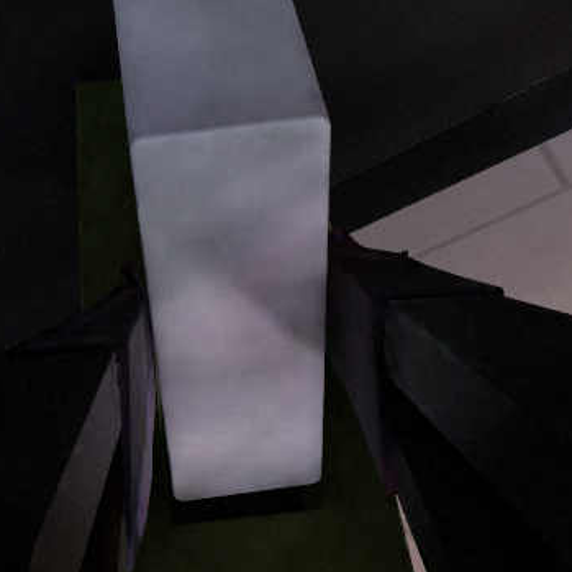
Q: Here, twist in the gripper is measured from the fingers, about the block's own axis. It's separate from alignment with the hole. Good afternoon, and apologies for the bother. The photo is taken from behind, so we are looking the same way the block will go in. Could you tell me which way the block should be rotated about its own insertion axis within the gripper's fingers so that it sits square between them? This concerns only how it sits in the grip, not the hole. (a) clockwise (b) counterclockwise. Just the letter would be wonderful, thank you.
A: a

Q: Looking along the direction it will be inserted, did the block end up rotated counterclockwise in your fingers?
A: Yes

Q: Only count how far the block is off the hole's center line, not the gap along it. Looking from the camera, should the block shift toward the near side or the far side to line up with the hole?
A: Near side

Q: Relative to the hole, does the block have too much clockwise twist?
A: No.
